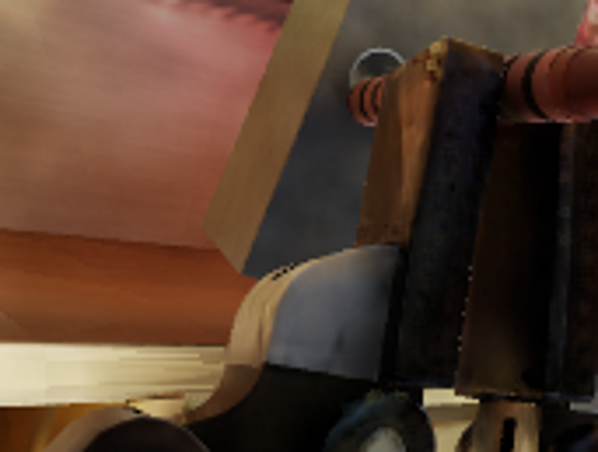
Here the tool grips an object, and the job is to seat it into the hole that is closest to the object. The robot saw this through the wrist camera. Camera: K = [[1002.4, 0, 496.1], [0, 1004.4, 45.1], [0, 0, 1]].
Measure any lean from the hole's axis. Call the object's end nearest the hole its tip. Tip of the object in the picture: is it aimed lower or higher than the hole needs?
lower

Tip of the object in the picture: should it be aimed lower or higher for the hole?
higher

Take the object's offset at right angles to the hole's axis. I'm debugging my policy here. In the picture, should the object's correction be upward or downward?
Upward

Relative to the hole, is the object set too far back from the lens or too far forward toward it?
Too far forward toward the lens, 1.6 mm.
